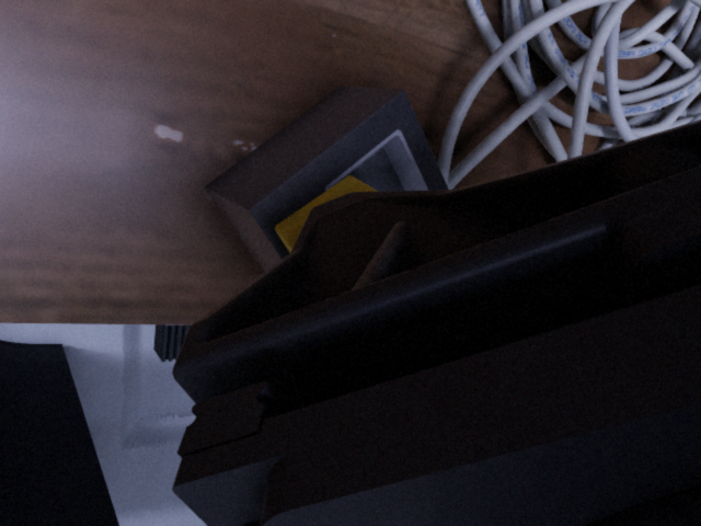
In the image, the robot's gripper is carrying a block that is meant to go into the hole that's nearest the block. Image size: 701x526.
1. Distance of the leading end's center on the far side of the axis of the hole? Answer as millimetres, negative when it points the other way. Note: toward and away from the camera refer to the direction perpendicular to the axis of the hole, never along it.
-15.2
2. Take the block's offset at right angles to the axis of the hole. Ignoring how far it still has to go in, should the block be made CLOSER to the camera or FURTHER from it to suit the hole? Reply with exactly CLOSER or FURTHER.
FURTHER
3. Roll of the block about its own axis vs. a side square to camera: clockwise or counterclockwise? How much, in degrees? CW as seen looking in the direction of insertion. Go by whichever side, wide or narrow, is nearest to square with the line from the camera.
Clockwise, 16 degrees
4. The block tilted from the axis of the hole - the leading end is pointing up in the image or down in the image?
Up
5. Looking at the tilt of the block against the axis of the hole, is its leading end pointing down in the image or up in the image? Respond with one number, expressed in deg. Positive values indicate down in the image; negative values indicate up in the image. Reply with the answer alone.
-7
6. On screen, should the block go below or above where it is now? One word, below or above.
above
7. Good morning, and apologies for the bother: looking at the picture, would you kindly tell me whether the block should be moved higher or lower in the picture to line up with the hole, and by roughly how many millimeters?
Higher, by 14.9 mm
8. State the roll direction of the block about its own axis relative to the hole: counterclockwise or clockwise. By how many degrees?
0 degrees
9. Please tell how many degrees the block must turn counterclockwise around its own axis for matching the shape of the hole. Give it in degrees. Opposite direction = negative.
0
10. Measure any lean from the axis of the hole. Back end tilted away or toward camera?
toward
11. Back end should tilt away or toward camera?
away
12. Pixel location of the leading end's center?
(333, 235)
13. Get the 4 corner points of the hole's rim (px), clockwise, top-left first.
(328, 189), (398, 133), (432, 206), (370, 260)
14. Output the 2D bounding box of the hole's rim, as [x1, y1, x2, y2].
[328, 133, 432, 260]
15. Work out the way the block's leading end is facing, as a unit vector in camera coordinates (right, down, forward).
[-0.39, -0.36, 0.85]
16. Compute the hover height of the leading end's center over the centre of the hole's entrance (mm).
5.2 mm
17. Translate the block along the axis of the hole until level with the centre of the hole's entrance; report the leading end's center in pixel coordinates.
(324, 231)
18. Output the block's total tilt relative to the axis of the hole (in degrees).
9 degrees
